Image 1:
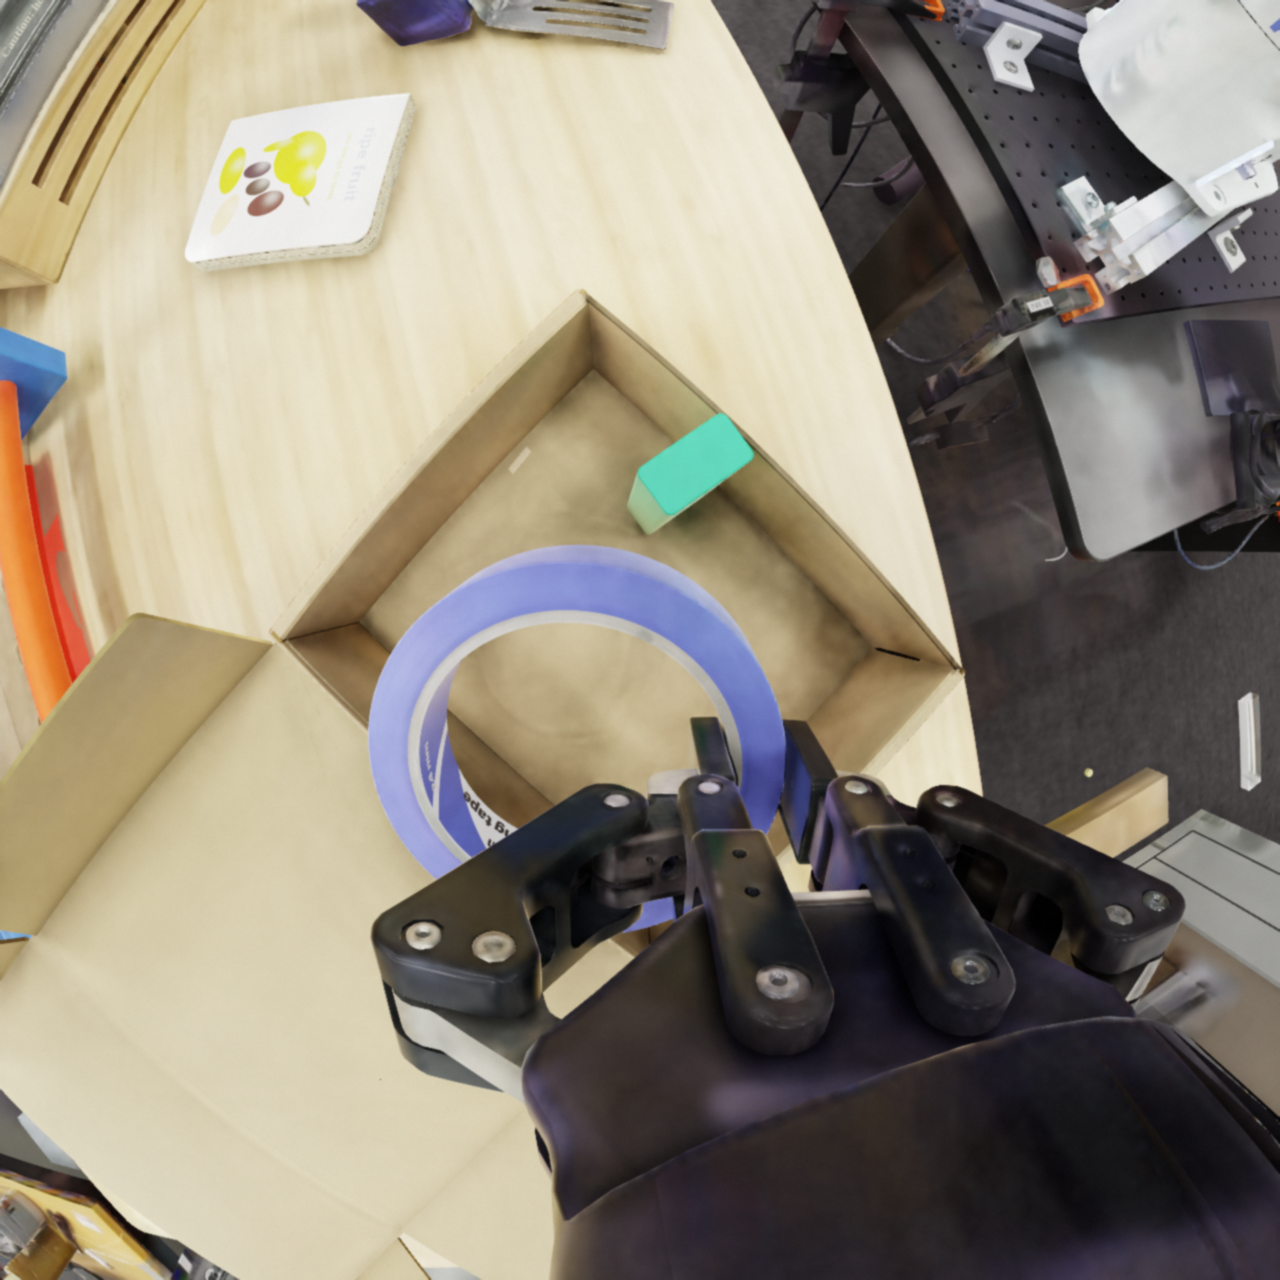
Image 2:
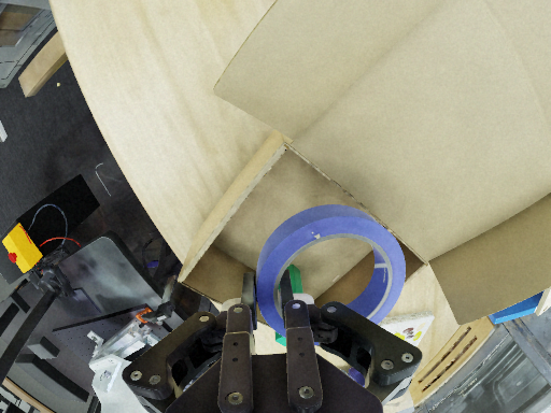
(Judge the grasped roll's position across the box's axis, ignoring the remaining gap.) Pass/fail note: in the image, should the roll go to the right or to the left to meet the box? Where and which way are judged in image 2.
To the left

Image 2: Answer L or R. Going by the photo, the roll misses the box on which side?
R

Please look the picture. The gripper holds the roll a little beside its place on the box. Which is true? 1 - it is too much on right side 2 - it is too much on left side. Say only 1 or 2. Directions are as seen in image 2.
1

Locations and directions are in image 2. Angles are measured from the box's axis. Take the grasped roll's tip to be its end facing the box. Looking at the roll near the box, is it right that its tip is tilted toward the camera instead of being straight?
No

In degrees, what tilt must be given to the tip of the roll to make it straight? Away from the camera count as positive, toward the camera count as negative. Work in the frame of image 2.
-10°

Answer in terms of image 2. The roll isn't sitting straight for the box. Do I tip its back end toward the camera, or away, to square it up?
Away

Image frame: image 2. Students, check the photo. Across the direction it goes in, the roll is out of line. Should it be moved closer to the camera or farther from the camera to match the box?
Farther

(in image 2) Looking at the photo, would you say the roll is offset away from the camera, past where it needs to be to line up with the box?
No

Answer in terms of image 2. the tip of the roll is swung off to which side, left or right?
left
